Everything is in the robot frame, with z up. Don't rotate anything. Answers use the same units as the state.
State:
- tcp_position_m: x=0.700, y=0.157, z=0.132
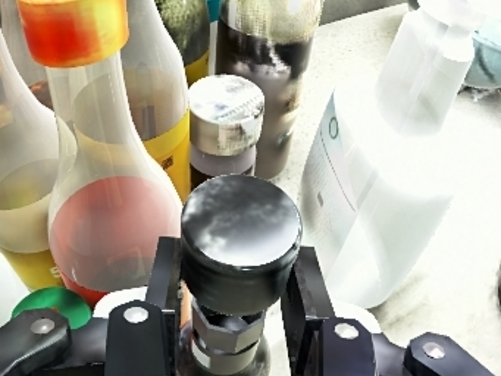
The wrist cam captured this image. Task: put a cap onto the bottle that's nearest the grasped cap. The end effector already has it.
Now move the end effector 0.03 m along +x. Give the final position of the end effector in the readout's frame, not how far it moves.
x=0.730, y=0.157, z=0.132
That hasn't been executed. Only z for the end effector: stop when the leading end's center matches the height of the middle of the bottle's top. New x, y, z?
x=0.700, y=0.157, z=0.108
